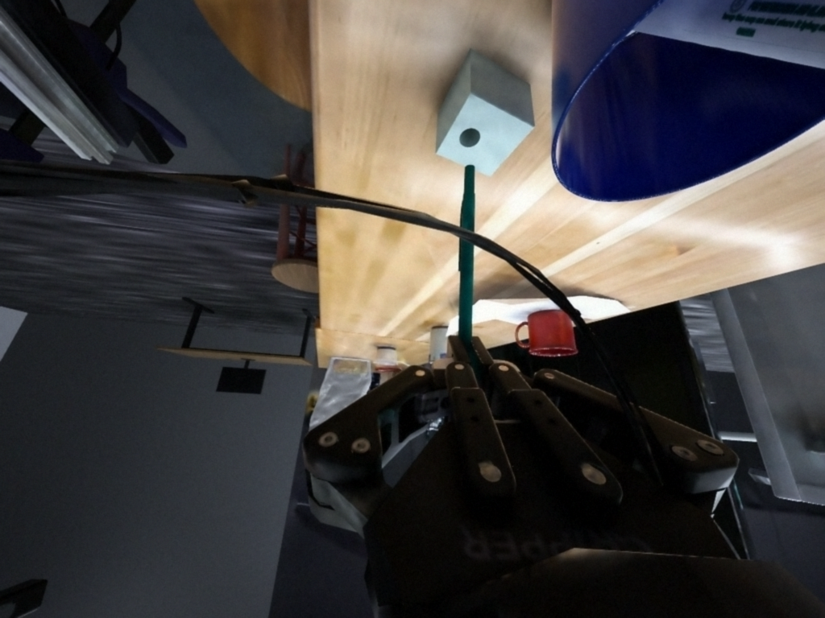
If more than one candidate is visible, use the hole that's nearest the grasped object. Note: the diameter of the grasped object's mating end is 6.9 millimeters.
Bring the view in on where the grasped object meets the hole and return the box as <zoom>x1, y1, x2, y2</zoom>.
<zoom>420, 110, 540, 230</zoom>
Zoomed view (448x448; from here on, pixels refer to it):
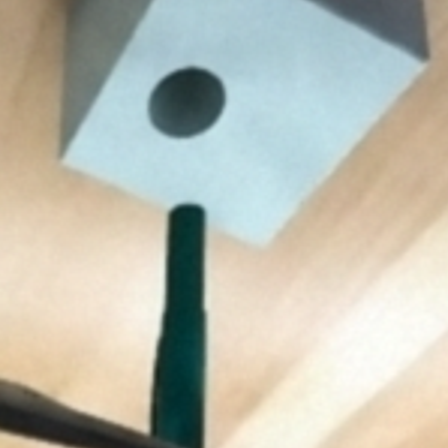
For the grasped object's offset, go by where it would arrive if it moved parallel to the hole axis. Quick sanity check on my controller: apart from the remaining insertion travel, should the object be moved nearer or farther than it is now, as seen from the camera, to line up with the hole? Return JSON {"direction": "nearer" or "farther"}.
{"direction": "nearer"}
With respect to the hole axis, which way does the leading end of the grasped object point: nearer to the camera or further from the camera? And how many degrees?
nearer, 20°
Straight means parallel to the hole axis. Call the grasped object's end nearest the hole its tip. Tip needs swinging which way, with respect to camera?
Away from the camera.
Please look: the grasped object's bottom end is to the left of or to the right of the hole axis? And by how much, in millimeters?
0.0 mm
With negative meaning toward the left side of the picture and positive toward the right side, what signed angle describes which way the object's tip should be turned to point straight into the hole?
-2°
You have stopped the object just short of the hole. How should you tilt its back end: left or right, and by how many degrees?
Right, 2°
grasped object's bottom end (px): [186, 210]
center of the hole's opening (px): [186, 104]
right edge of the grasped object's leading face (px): [206, 209]
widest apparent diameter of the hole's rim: 81 px
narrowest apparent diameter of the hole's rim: 68 px
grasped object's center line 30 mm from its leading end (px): [181, 404]
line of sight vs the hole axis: 39°
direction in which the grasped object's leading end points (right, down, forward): [0.02, -1.00, -0.03]
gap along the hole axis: 20.5 mm
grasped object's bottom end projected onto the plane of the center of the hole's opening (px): [186, 113]
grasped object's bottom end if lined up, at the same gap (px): [186, 201]
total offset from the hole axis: 1.7 mm
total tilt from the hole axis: 21°
